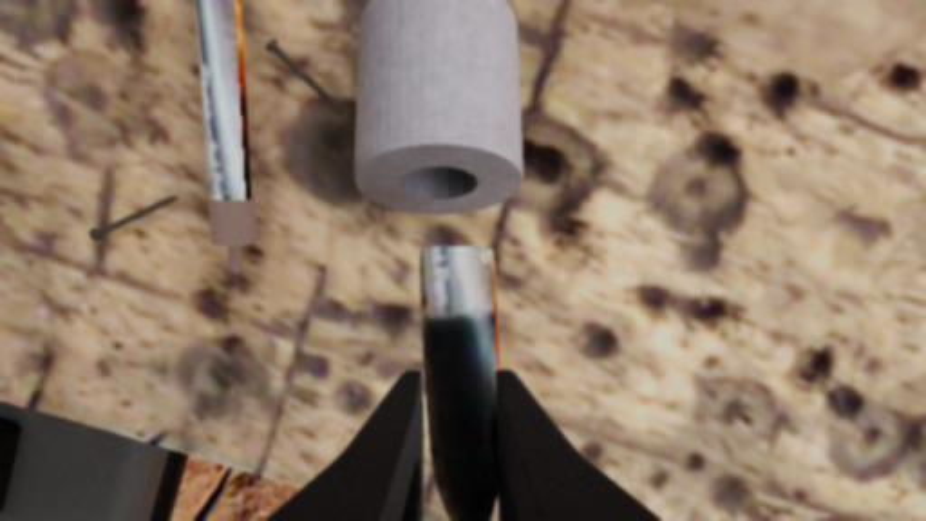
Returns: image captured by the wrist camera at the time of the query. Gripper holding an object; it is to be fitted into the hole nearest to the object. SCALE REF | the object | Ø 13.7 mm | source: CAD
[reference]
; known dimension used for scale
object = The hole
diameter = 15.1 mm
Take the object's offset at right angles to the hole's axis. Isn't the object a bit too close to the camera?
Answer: Yes
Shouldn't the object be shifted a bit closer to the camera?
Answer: No
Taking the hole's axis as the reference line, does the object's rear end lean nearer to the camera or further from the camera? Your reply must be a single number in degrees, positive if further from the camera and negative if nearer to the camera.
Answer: 11
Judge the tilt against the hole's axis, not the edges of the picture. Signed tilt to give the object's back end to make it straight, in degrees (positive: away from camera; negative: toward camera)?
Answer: -11°
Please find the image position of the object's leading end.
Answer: [457, 249]
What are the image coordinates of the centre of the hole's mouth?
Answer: [439, 183]
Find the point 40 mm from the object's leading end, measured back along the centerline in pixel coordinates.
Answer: [464, 477]
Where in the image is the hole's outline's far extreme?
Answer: [439, 199]
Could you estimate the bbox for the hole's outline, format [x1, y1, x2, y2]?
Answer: [400, 166, 477, 198]
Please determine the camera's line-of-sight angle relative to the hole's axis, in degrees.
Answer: 65°
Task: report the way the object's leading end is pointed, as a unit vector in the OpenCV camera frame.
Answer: [-0.03, -0.99, 0.11]
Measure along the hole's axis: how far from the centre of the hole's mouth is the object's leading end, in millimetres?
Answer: 15 mm
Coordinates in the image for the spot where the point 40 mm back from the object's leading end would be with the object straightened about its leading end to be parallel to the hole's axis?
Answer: [459, 483]
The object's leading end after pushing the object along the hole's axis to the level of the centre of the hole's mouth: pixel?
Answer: [456, 175]
